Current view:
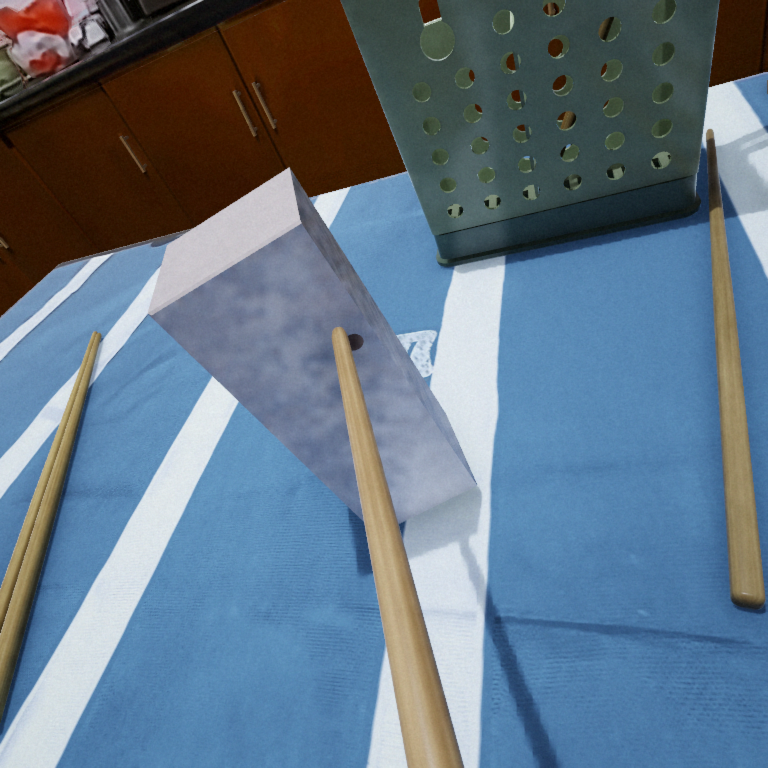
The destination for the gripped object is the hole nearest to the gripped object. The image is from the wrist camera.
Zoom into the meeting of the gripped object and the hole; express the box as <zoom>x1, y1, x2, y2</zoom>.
<zoom>230, 280, 410, 460</zoom>
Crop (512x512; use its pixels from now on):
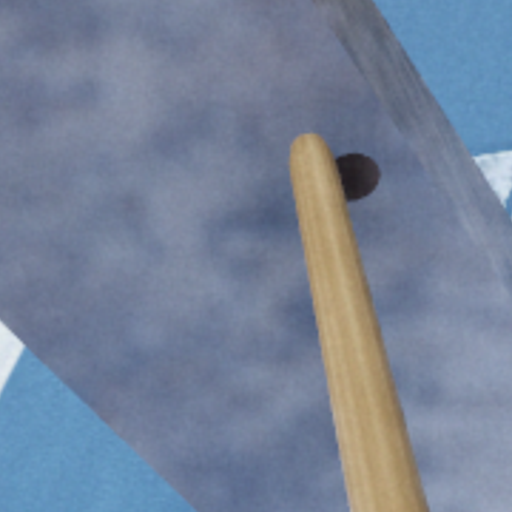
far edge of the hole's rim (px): (357, 200)
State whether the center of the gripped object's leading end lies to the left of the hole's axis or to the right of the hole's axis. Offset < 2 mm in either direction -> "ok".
left
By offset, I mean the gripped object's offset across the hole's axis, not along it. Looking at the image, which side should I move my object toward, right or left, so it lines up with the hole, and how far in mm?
Right, 3.0 mm
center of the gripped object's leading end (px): (308, 145)
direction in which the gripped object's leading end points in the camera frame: [-0.18, -0.57, 0.80]
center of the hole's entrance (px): (351, 177)
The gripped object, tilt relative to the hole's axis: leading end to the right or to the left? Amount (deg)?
right, 1°
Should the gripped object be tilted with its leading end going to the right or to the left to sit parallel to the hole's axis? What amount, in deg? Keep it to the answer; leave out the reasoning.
left, 1°
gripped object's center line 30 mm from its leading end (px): (356, 361)
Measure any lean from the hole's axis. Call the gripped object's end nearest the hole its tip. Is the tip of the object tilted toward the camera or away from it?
away
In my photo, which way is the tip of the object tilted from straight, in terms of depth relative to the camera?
Away from the camera
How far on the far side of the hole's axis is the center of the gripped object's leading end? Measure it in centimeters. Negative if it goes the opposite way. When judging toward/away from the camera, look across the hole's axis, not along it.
-0.63
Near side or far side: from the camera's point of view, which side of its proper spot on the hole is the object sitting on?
Near side
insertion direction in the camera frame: [-0.20, -0.62, 0.76]
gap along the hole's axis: 0.28 cm
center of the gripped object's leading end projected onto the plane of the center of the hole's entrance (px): (303, 128)
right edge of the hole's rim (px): (379, 170)
